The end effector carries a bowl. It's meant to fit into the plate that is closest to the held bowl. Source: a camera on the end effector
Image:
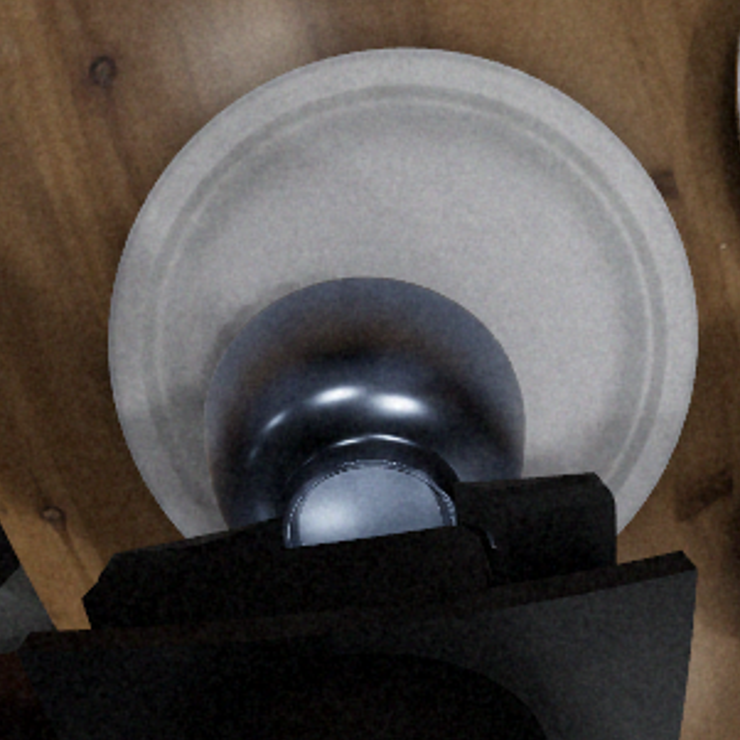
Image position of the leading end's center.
(364, 430)
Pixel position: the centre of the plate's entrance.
(411, 362)
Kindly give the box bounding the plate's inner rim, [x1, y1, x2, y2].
[142, 86, 665, 601]
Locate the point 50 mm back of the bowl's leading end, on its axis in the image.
(369, 514)
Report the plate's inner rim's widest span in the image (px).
524 px
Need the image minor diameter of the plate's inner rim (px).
514 px
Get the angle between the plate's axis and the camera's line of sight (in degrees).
12.2 deg
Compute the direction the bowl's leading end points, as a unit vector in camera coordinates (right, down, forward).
[-0.03, -0.44, 0.90]
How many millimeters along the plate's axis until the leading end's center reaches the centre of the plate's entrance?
Hard to tell from nearly end-on: probably 11 to 37 mm. A side view would settle it.
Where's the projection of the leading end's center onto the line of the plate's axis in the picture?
(414, 372)
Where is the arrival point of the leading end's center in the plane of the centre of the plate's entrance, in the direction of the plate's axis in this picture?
(365, 416)
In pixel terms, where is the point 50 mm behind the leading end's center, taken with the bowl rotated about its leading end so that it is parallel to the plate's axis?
(363, 482)
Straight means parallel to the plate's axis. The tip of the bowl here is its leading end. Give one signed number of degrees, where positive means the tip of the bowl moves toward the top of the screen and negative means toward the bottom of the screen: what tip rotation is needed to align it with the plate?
-12.1
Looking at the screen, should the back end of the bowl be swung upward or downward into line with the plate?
upward
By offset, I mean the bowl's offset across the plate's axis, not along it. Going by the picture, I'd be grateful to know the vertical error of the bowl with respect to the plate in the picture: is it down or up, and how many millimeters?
Down, 21.0 mm
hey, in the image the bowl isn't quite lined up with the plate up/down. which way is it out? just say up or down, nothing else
down
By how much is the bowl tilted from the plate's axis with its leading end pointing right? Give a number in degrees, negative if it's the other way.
-2.1
